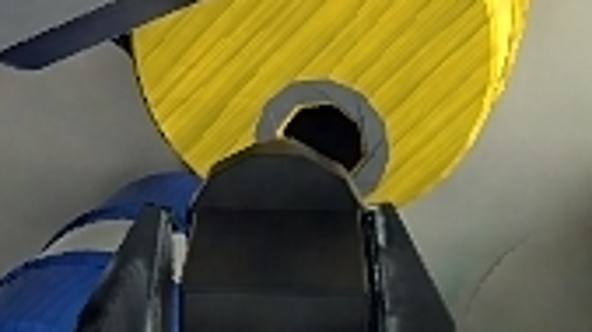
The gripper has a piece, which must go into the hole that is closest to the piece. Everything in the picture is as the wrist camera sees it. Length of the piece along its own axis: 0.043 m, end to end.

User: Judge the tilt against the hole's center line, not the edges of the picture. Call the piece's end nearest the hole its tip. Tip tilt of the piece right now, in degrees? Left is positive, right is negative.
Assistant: +14°
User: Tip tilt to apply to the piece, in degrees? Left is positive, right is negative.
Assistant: -14°
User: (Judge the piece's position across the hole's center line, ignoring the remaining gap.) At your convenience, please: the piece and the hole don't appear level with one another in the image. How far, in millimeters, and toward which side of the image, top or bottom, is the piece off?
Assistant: Toward the top, 4.1 mm
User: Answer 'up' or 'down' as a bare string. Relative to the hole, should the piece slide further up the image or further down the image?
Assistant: down
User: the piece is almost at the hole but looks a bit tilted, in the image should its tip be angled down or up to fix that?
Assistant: its tip should be angled down.
